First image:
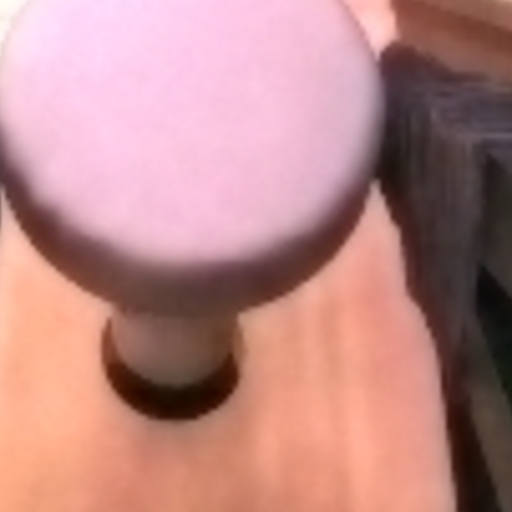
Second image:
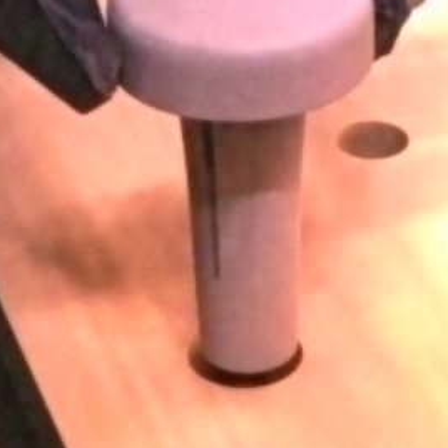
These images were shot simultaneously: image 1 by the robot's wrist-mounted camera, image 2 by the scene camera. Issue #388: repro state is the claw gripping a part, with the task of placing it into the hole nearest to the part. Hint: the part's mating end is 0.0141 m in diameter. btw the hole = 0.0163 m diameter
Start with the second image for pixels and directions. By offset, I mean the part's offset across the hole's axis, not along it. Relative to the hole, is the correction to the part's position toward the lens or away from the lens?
Away from the lens

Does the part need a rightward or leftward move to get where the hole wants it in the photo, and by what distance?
Leftward, 0.6 mm
